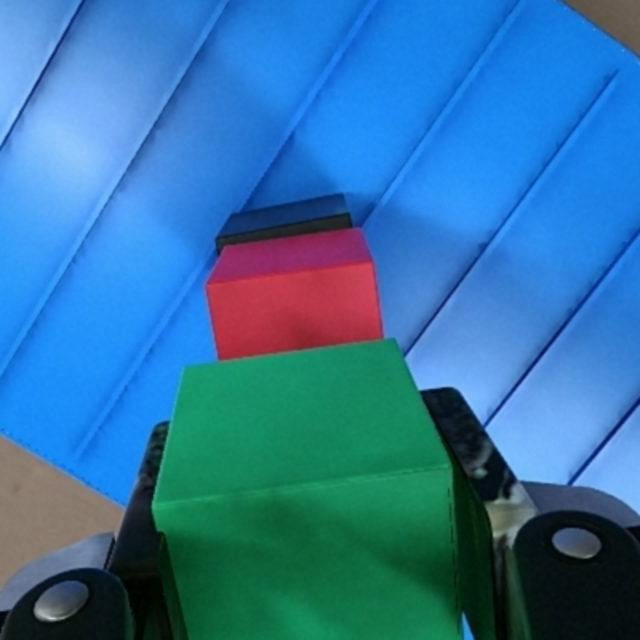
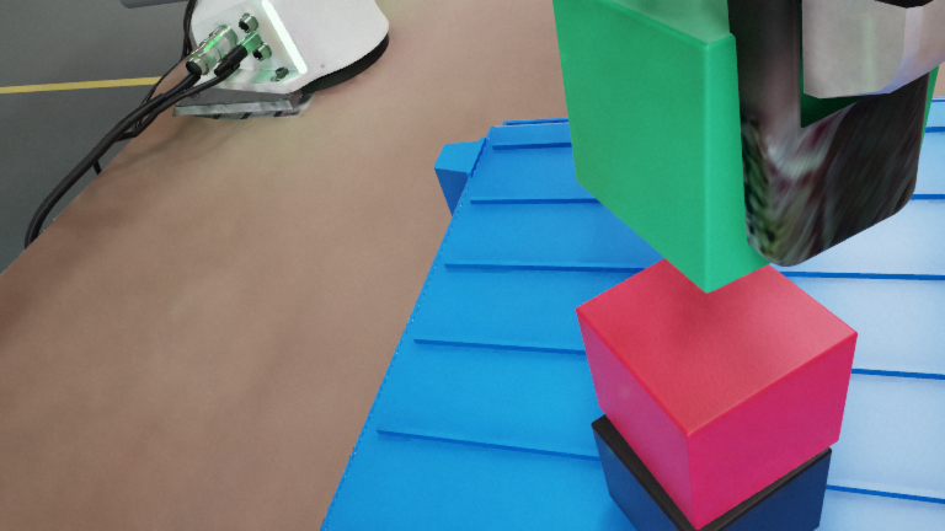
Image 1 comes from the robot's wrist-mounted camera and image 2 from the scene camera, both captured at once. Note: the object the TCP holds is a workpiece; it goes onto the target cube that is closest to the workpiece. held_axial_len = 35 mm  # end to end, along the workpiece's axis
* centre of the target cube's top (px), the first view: (300, 352)
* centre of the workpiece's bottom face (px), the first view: (302, 443)
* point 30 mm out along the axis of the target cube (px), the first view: (298, 420)
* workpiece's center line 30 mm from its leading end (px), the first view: (315, 575)
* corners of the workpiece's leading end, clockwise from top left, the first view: (182, 364), (395, 336), (411, 514), (216, 541)
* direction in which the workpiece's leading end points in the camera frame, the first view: [-0.05, -0.28, 0.96]
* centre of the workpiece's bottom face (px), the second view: (728, 189)
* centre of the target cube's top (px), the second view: (706, 318)
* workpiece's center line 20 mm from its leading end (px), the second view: (731, 71)
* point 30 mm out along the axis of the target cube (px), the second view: (700, 194)
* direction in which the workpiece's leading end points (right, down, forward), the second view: [0.20, 0.76, 0.62]
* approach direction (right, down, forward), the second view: [0.25, 0.69, 0.68]
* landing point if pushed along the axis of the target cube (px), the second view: (730, 305)
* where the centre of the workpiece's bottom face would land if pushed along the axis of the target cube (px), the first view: (303, 376)

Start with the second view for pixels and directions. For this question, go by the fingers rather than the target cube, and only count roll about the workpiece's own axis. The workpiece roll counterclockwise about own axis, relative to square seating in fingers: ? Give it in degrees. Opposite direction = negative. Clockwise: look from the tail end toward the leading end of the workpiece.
-1

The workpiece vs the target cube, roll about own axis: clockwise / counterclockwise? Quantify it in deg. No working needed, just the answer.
clockwise, 1°

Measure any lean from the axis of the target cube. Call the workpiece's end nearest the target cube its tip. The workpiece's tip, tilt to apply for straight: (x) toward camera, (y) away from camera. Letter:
y

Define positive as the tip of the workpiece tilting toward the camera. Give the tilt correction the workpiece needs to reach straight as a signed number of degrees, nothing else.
-6

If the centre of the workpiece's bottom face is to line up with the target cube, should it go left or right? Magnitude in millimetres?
left, 4.3 mm

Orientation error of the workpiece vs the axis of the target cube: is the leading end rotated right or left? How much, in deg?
left, 2°

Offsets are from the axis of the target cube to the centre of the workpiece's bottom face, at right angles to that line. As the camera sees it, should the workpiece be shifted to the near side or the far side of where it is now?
the near side

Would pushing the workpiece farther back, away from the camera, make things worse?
Yes

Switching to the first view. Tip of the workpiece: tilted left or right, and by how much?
Left by 4°

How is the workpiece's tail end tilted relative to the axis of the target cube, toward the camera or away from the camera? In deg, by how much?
away, 4°

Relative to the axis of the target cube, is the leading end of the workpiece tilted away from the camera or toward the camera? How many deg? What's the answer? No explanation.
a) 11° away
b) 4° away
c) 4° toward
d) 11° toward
c
